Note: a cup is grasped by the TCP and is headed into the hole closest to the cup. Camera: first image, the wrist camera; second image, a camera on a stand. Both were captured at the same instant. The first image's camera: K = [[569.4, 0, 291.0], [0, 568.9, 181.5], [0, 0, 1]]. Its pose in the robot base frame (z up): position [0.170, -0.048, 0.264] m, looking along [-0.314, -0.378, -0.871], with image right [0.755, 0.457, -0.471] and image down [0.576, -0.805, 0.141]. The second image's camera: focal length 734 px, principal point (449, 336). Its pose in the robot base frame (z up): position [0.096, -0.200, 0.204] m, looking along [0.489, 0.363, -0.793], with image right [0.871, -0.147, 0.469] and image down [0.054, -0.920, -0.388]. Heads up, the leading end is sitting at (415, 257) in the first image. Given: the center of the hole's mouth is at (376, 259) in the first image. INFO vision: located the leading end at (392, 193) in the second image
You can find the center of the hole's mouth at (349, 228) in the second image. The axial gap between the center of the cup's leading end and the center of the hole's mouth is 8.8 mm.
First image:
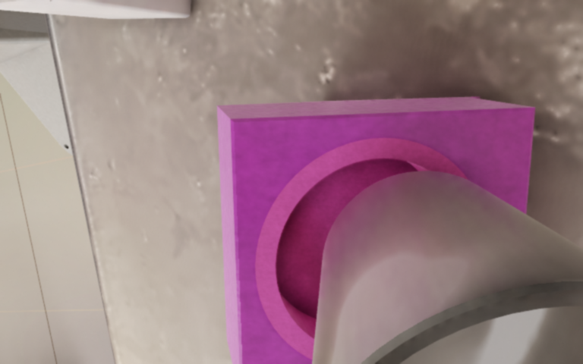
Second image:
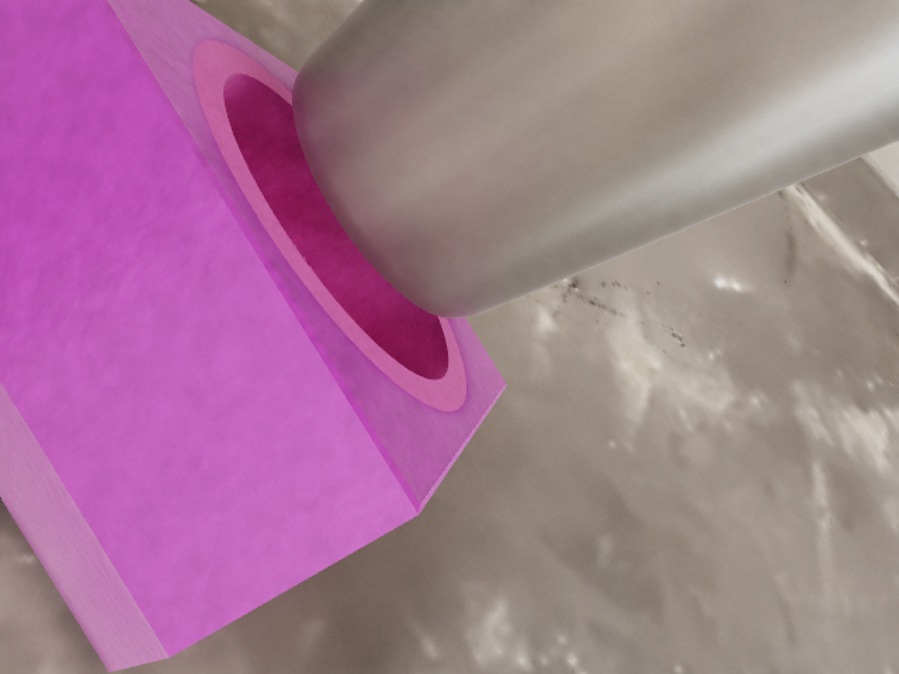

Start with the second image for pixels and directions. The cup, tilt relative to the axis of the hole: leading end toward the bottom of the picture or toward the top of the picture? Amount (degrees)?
Up, 1 degree
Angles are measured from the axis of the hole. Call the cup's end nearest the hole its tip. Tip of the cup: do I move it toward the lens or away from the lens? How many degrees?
Toward the lens, 13°
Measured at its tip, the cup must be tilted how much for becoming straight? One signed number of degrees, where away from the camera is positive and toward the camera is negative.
-13°
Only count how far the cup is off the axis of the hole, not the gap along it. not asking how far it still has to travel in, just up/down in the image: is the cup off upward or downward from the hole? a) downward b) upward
b
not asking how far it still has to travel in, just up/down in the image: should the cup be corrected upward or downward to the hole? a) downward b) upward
a
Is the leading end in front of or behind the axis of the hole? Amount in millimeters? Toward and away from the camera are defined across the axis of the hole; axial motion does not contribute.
Behind, 10.2 mm
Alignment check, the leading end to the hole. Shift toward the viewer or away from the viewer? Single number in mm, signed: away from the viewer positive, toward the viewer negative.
-10.2
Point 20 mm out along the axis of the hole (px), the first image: (400, 282)
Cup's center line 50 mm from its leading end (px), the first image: (460, 346)
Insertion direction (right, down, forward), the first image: [-0.22, -0.22, 0.95]
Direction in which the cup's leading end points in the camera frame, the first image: [0.00, -0.29, 0.96]
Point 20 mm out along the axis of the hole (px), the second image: (435, 168)
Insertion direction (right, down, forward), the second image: [-0.83, 0.52, 0.21]
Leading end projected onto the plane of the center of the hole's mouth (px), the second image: (357, 217)
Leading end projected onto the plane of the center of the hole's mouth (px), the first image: (404, 247)
